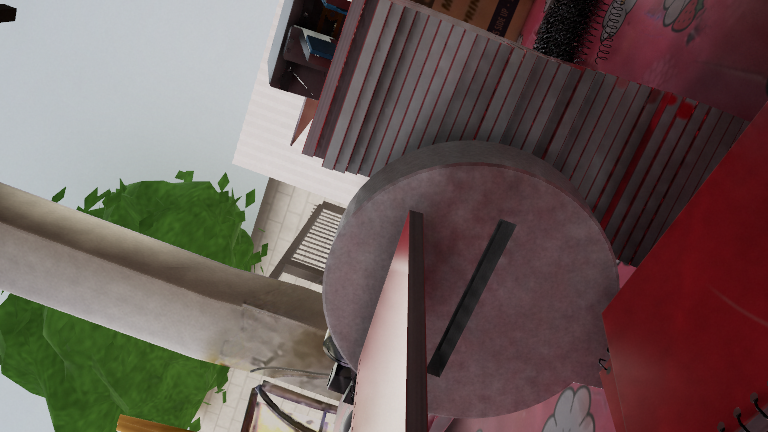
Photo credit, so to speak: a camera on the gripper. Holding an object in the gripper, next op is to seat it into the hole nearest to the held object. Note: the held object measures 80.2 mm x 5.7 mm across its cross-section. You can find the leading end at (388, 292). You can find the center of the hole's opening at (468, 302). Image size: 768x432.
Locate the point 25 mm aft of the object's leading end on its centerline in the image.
(386, 331)
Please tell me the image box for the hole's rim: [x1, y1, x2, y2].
[424, 218, 516, 377]
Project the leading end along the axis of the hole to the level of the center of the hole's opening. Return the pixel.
(389, 284)
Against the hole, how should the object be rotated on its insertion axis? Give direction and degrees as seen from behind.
Clockwise 5°
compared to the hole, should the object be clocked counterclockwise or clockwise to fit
clockwise
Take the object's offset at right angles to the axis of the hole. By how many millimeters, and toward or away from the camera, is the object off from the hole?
8.2 mm toward the camera.
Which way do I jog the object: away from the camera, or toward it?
away
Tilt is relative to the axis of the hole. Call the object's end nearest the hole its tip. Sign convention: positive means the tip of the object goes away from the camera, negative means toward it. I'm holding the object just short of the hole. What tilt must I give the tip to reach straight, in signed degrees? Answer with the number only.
6
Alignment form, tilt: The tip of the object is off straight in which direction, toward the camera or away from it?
The tip is off straight by 6° toward the camera.
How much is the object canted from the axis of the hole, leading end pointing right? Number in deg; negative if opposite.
-1
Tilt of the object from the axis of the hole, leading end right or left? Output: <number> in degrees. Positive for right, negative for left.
-1
